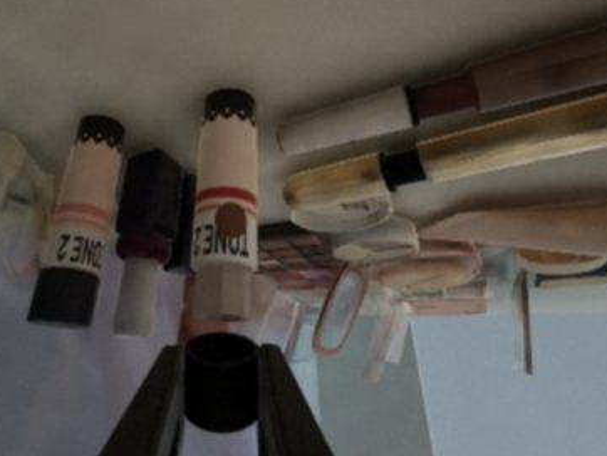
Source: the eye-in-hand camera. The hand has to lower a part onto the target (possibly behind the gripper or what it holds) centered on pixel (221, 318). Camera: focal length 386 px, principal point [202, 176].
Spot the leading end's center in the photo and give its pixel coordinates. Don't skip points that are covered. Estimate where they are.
[221, 346]
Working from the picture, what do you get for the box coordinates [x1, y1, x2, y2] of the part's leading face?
[182, 331, 260, 365]
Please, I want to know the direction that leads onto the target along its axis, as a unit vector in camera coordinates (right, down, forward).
[0.06, -0.88, 0.46]
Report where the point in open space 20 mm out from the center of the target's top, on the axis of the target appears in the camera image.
[218, 404]
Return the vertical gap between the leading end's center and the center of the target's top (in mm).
7 mm
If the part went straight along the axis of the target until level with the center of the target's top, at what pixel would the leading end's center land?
[222, 316]
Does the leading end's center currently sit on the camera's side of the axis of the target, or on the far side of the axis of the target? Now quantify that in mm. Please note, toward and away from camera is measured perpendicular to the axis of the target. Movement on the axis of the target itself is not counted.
Unclear from this view: somewhere between 7 mm to the camera's side and 7 mm to the far side. I'd look again from closer, or from another side.
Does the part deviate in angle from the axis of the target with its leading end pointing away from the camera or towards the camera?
towards
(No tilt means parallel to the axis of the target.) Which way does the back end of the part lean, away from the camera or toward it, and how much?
Away from the camera, 28 degrees.
